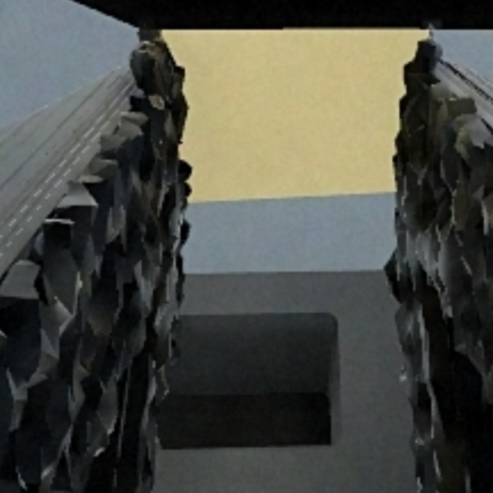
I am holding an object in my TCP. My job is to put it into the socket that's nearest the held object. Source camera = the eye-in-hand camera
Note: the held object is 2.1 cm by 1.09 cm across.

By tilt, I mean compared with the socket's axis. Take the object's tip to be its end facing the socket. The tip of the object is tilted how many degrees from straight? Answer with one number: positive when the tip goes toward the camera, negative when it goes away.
+7°
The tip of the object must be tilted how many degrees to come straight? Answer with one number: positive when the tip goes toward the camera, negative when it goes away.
-7°
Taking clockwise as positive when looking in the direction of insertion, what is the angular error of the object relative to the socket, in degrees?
-2°
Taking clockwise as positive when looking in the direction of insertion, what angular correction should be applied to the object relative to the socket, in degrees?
2°
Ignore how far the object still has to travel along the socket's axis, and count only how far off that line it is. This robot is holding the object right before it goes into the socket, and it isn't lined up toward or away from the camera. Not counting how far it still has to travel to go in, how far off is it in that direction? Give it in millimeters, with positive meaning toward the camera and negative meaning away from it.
-4.4 mm
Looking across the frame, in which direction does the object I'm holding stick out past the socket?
To the right.
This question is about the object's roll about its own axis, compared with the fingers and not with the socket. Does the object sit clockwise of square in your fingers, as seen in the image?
No
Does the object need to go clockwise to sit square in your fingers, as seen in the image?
Yes
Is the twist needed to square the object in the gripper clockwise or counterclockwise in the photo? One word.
clockwise
